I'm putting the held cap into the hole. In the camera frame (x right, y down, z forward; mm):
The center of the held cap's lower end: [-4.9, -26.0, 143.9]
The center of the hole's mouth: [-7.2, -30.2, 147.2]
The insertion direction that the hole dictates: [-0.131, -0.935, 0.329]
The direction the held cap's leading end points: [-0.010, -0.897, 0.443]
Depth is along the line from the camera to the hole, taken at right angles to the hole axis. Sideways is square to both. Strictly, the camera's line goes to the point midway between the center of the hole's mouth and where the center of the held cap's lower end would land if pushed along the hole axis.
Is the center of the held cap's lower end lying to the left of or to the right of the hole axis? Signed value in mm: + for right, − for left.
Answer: 1.7

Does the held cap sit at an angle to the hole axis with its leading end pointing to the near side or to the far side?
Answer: Far side

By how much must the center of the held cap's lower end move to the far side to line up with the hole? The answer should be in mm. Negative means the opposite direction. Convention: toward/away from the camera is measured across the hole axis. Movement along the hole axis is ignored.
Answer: 1.6

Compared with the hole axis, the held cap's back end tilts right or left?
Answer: Left
